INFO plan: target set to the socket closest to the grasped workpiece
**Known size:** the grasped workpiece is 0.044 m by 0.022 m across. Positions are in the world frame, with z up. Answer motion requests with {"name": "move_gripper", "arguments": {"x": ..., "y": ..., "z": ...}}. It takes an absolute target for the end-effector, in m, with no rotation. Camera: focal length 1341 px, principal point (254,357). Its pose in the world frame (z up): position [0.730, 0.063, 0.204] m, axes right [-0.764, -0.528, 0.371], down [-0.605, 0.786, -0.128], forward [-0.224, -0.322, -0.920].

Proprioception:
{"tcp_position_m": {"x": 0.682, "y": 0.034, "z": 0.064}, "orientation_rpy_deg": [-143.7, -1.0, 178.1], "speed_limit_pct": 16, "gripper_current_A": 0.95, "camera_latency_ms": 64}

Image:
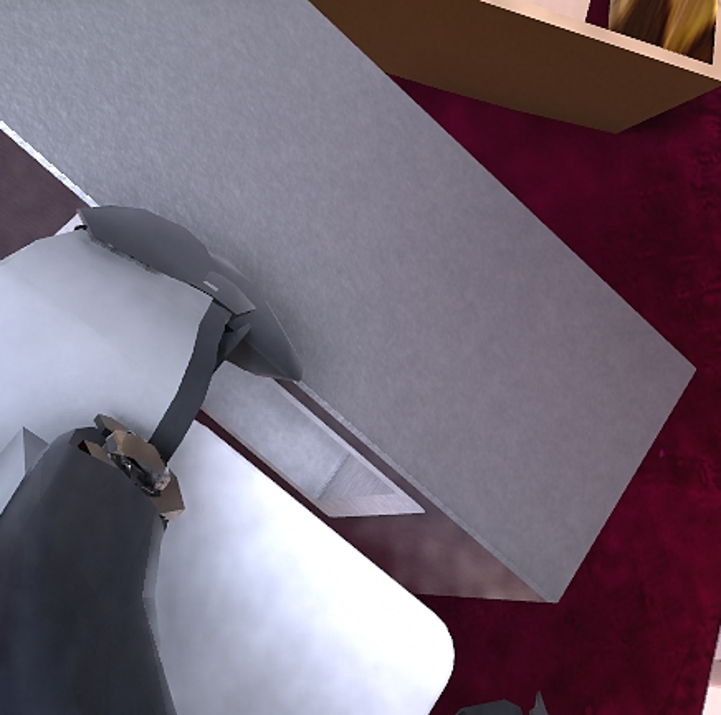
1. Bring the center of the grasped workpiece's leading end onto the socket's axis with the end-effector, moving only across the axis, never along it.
{"name": "move_gripper", "arguments": {"x": 0.698, "y": 0.033, "z": 0.056}}
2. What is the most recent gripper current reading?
0.95 A
